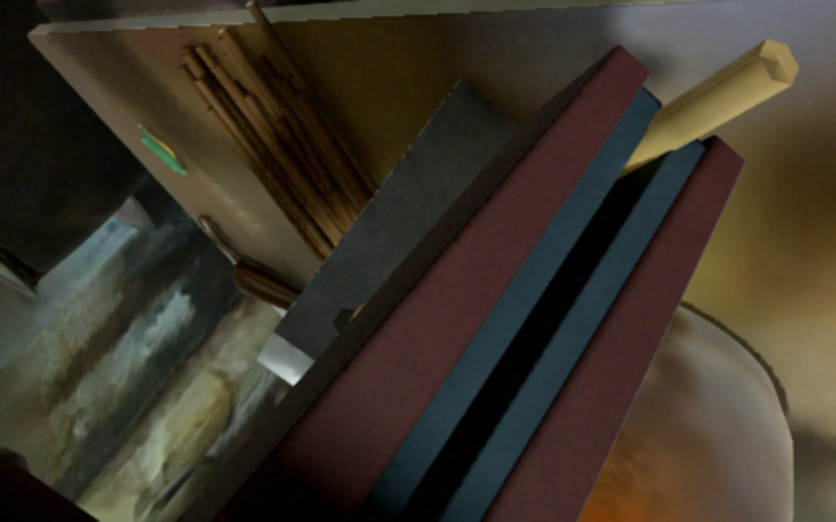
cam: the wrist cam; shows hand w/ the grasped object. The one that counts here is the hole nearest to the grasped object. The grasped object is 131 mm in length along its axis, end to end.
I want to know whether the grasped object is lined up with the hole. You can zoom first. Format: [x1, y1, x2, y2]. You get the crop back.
[240, 230, 410, 400]
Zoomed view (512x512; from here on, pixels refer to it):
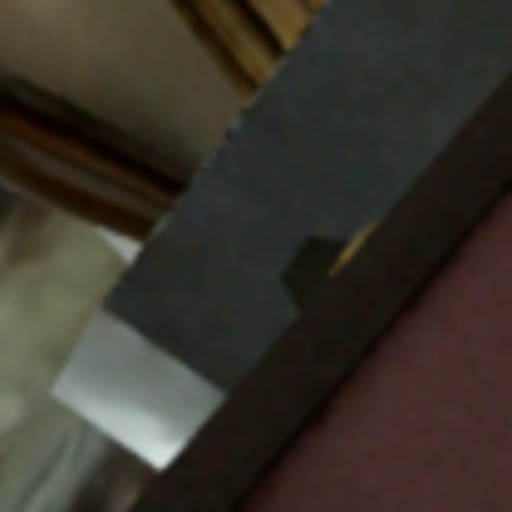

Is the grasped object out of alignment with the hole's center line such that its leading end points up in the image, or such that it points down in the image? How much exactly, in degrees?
Unclear from this view: somewhere between 35.0° up and 53.0° down. A closer look or another angle would help.

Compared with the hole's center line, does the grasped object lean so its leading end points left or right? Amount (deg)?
Unclear from this view: somewhere between 54.0° left and 34.0° right. I'd look again from closer, or from another side.

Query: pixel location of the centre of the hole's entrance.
x=334, y=284

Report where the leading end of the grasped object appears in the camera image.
x=338, y=274

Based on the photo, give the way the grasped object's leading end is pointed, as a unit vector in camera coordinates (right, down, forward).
[-0.35, 0.24, 0.91]

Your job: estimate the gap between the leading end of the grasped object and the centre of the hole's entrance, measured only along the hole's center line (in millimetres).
5 mm

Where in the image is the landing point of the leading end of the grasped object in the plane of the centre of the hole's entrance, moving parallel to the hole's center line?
x=326, y=286
